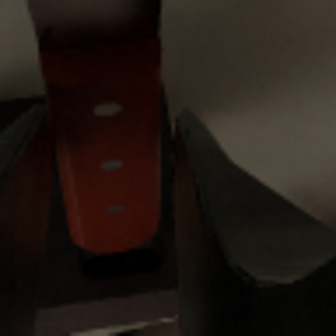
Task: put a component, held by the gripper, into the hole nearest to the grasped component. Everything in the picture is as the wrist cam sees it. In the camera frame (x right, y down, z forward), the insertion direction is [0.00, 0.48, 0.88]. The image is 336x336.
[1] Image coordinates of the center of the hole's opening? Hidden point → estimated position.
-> (121, 248)

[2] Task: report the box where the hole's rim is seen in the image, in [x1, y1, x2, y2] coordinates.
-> [76, 219, 166, 278]

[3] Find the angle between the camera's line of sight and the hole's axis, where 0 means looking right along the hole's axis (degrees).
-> 14

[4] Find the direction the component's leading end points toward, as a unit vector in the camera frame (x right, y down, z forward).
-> [-0.01, 0.49, 0.87]

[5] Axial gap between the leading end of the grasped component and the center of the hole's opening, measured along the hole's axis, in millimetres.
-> Hard to tell when looking along the axis: probably 6 to 31 mm. A look from the side would help.

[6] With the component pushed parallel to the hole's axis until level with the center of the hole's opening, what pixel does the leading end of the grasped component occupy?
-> (115, 240)

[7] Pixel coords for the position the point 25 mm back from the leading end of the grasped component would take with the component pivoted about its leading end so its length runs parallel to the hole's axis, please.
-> (111, 204)

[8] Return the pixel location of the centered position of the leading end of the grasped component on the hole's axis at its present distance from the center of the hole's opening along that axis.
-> (120, 238)

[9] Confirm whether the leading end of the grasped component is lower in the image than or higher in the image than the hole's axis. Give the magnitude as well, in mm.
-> 2.9 mm higher

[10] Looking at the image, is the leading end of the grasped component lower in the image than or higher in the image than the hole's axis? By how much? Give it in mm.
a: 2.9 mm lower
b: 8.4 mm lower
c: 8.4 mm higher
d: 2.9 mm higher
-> d

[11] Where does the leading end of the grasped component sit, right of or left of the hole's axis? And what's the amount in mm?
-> 1.9 mm left

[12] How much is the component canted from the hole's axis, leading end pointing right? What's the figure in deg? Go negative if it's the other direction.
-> -1
